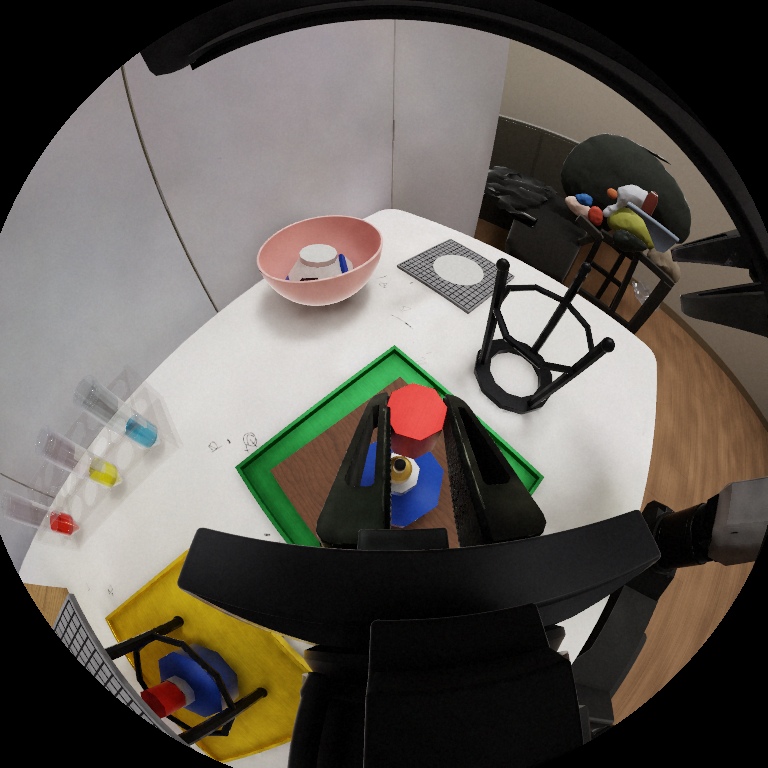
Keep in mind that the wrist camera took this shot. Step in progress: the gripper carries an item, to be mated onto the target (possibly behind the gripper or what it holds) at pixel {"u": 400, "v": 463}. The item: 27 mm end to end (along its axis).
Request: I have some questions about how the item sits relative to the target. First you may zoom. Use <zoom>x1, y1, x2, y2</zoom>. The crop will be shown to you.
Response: <zoom>360, 380, 460, 480</zoom>
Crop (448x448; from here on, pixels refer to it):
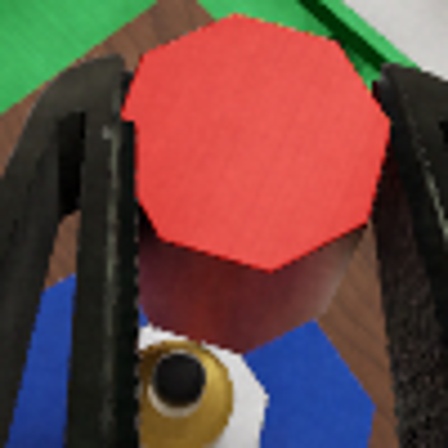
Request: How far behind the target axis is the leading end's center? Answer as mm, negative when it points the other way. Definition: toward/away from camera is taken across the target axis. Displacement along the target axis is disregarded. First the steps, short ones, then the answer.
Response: Leading end at [229, 241], target at [180, 375]
Gap along the axis ≈ 27.2 mm
Pushed straight on, it lands at [209, 316]
Its miss has a component of 64.2 px away from the viewer
Scale that way ≈ 7.51 px/mm
Offset = 64.2 / 7.51 = 8.5 mm
Answer: 8.5
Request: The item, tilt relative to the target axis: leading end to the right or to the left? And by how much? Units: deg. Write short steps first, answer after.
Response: Leading end at [229, 241]
20 mm back along its center line: [245, 167]
If it were straight, that would be at [248, 167]
The difference has a component of 2.8 px to the left
At about 10.61 px/mm, that's 2.8 / 10.61 = 0.3 mm
Its top leans asin(0.3 / 20) = 1° that way, so its leading end points to the right
Answer: 1° right
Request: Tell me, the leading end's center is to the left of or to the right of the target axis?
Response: right
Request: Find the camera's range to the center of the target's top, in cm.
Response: 16.2 cm
